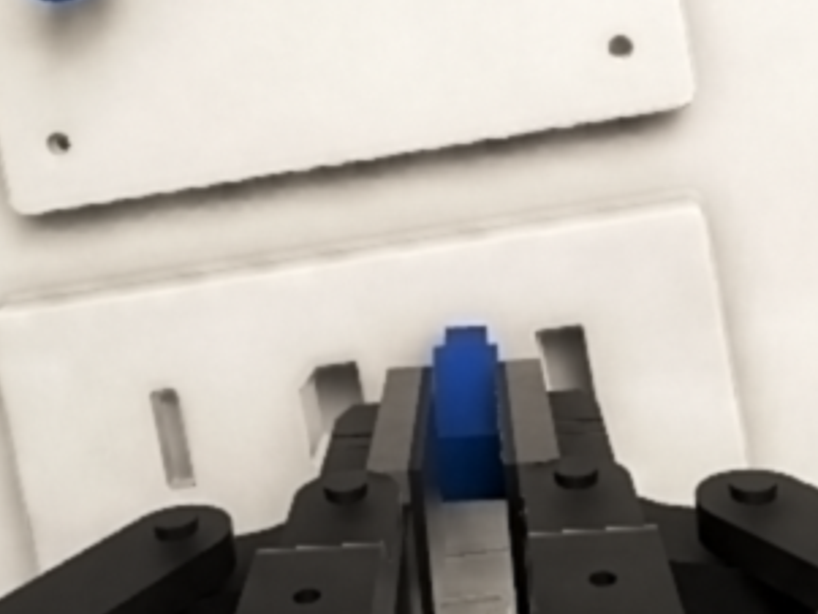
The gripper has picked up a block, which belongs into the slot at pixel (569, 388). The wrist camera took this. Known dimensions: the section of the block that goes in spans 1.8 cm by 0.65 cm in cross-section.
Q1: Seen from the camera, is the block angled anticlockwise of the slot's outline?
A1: No
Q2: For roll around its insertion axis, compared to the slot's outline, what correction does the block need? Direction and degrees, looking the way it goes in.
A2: Counterclockwise 7.0°
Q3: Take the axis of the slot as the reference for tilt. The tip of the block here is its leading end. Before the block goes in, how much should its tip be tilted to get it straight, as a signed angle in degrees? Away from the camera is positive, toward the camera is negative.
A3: +4.7°
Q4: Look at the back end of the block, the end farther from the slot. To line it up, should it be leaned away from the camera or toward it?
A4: Toward it
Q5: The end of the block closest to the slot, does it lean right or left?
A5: It leans left.
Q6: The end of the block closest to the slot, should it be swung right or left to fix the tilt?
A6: It should be swung right.
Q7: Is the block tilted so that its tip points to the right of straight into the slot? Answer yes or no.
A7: no
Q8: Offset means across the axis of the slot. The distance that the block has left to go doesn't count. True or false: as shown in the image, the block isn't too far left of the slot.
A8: False
